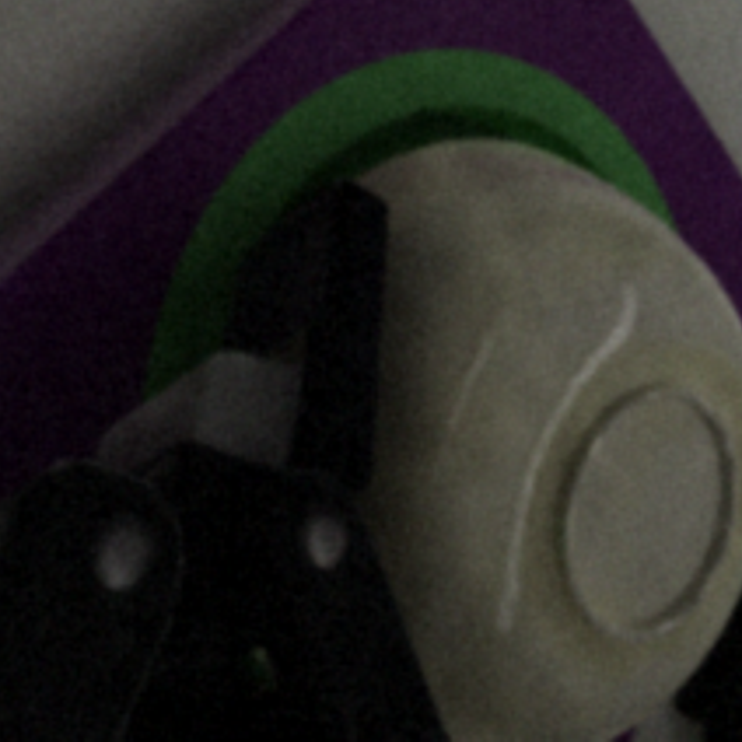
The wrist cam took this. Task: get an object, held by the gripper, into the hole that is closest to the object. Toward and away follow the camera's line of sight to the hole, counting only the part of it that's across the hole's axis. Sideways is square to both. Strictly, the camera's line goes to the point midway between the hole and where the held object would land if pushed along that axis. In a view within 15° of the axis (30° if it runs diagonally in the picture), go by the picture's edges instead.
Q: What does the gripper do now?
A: Tilt the object's tail end 5.9° up in the image, pivoting on its leading end. Move the object 4.7 mm up in the image and 4.2 mm away from the camera. Then slide it straight in.
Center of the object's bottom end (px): [472, 419]
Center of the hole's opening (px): [478, 386]
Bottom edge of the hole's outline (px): [405, 709]
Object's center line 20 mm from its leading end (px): [561, 461]
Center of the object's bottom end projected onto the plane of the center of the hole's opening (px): [449, 413]
